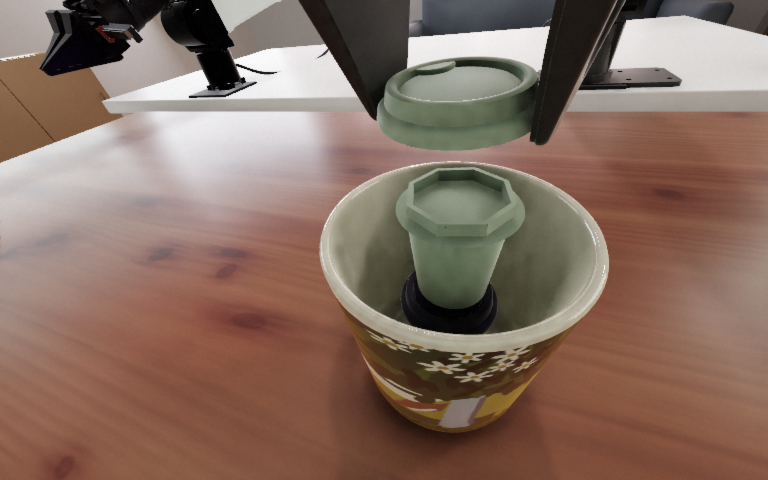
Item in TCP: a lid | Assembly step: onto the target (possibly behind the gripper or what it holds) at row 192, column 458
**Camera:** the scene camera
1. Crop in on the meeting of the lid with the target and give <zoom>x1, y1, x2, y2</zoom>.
<zoom>350, 0, 610, 260</zoom>
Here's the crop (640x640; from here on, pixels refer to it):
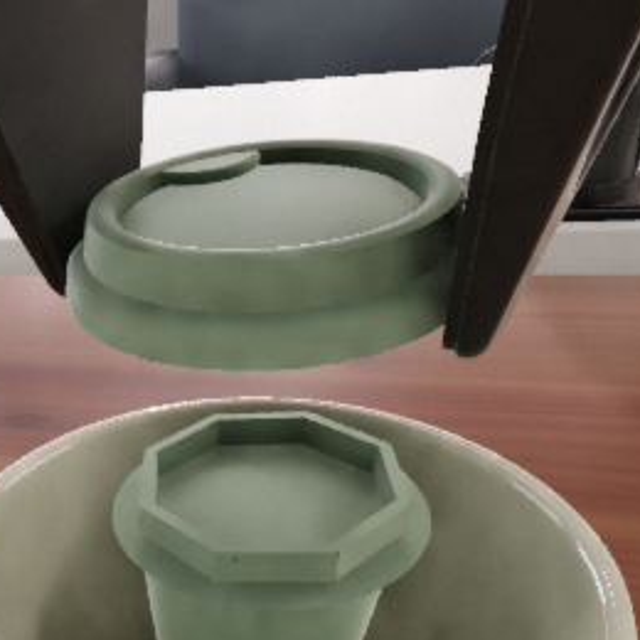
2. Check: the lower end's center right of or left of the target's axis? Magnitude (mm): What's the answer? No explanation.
left, 2.0 mm
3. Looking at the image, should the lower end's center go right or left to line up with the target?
right
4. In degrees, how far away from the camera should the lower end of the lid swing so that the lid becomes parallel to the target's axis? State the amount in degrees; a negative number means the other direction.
-4
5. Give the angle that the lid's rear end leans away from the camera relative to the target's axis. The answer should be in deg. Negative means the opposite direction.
-4
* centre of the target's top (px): (266, 472)
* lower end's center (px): (260, 275)
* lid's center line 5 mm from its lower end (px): (263, 217)
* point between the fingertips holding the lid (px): (265, 317)
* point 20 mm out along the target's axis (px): (281, 289)
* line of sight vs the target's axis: 58°
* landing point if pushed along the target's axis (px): (248, 474)
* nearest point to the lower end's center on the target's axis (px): (282, 273)
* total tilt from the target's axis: 4°
